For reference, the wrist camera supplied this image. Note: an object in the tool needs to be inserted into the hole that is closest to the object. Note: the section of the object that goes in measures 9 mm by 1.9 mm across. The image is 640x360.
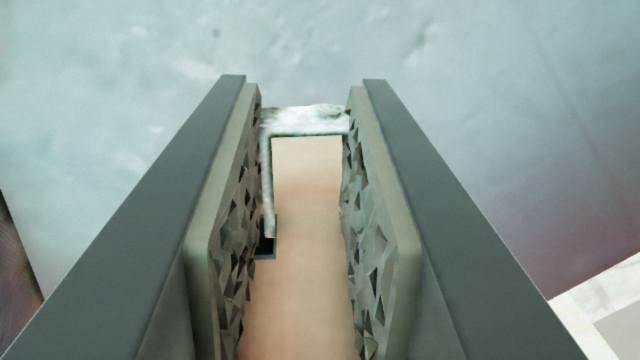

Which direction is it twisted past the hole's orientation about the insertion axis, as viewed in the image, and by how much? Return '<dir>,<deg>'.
counterclockwise,3
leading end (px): (270, 228)
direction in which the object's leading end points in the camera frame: [-0.01, 0.88, 0.48]
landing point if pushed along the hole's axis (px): (270, 234)
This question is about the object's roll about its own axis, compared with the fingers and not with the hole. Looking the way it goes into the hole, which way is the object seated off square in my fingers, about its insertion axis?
Counterclockwise
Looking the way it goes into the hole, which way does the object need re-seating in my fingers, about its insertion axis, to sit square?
Clockwise
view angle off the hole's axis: 54°
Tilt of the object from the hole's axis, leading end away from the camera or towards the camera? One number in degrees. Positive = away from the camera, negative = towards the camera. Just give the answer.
0
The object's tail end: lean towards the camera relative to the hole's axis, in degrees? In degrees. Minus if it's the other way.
0
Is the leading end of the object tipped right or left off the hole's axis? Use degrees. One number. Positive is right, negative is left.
0
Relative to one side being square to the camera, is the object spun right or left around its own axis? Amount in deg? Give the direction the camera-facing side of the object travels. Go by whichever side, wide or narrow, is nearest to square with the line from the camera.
0°
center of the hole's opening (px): (261, 235)
